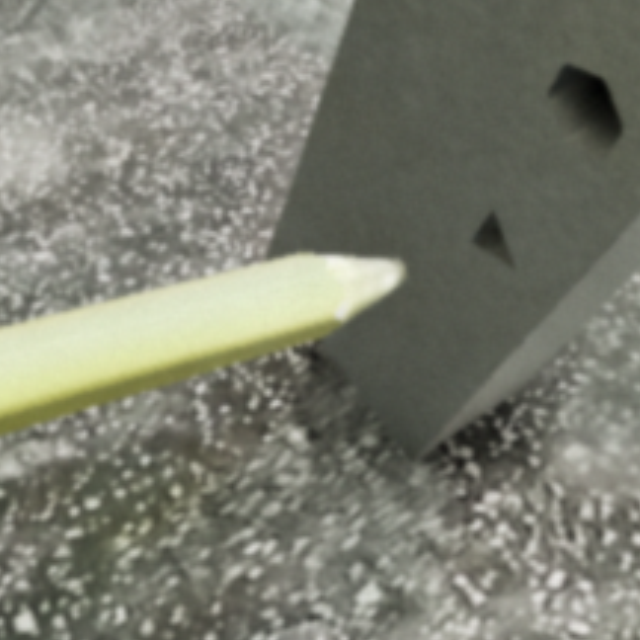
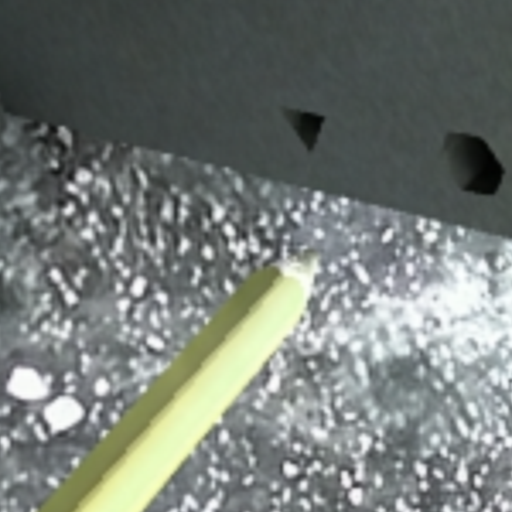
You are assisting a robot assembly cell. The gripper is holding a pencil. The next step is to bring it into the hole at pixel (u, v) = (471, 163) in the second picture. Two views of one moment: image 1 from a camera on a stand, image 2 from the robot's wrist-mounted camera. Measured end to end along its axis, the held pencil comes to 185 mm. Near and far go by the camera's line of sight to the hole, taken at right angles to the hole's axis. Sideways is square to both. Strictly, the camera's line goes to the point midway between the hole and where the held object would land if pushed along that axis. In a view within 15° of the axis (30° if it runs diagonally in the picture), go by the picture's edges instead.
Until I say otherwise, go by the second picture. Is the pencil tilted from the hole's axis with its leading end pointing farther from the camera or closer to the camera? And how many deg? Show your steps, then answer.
If it were straight, the pencil would be seen about 53° from end-on
It's seen about 38° from end-on
Its rear end leans 53 - 38 = 15° closer to the camera, so its leading end points farther from the camera
Answer: Farther, 15 deg
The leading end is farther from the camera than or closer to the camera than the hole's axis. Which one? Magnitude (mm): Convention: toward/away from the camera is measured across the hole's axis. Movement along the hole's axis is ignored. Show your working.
The second picture: leading end at [312, 254], hole at [471, 163]
The first picture: leading end at [401, 270], hole at [584, 112]
Let g be the gap along the axis, d the offset away from the second picture's camera, and s the offset downward in the second picture
s ≈ -6.0 mm
In the second picture it looks 22.3 mm out along the axis: 0.74 g + 0.67 d + 0.01 s = 22.3
In the first picture it looks 5.0 mm across the axis (down is positive): 0.9 d + 0.44 s = 5.0
Solving: g = 22.5 mm, d = 8.5 mm
Answer: Farther, 8.5 mm
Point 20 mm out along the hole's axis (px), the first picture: [437, 194]
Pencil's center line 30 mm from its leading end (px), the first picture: [137, 343]
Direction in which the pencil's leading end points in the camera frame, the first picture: [0.77, -0.27, 0.58]
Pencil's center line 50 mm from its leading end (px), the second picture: [118, 478]
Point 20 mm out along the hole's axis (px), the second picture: [386, 249]
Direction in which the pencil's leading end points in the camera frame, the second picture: [0.32, -0.46, 0.83]
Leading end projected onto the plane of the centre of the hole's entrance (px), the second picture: [408, 161]
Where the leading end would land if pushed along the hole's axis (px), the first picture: [556, 180]
